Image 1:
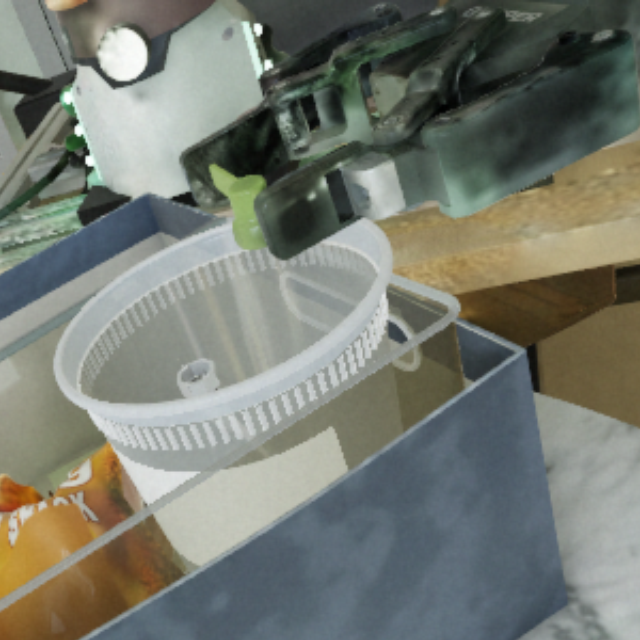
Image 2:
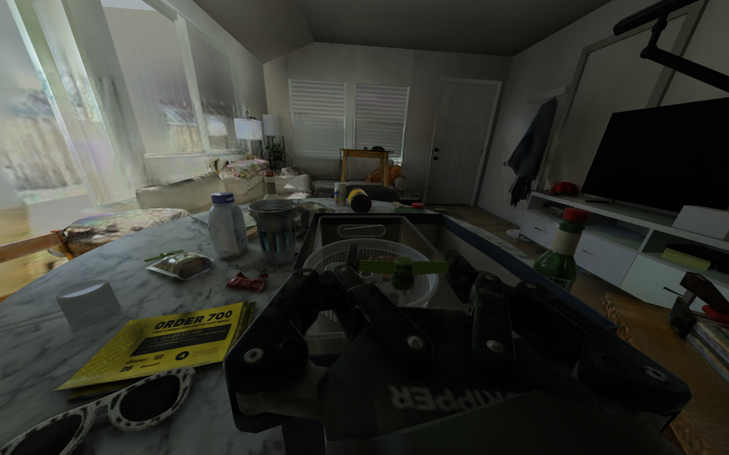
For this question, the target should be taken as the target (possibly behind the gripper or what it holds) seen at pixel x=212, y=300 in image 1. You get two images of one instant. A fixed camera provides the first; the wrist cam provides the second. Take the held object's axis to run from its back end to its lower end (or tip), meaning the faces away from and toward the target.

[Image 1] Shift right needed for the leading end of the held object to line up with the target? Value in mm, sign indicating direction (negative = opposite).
-22.3
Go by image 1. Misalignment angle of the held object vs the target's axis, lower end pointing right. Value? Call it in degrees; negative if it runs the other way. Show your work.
Lower end at (261, 240)
20 mm back along its center line: (246, 188)
If it were straight, that would be at (244, 188)
The difference has a component of 1.5 px right
At about 3.05 px/mm, that's 1.5 / 3.05 = 0.5 mm
Its back end leans asin(0.5 / 20) = 1° that way, so its lower end points left
So: -1
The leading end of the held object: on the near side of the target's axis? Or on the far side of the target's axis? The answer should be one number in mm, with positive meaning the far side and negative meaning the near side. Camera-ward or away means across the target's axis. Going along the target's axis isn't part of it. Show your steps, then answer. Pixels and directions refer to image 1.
Image 1: lower end at (261, 240), target at (212, 300)
Image 2: lower end at (401, 285), target at (370, 264)
Let g be the gap along the axis, d the offset away from image 1's camera, and s the offset to the right in image 1
s ≈ 22.3 mm
In image 1 it looks 12.9 mm out along the axis: 0.89 g + 0.45 d - 0.02 s = 12.9
In image 2 it looks 24.4 mm across the axis (right is positive): 0.98 d - 0.19 s = 24.4
Solving: g = 0.2 mm, d = 29.2 mm
So: 29.2
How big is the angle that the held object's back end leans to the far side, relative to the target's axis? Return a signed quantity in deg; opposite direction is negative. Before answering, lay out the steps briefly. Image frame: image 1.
If it were straight, the held object would be seen about 66° from end-on
It's seen about 64° from end-on
Its back end leans 66 - 64 = 2° to the near side, so its lower end points to the far side
So: -2
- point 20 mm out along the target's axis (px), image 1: (192, 247)
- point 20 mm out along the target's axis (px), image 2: (371, 243)
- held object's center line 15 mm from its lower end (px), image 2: (403, 268)
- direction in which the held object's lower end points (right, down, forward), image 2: [-0.02, 0.93, 0.37]
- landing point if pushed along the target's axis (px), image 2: (401, 285)
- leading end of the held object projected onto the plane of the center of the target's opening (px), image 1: (261, 240)
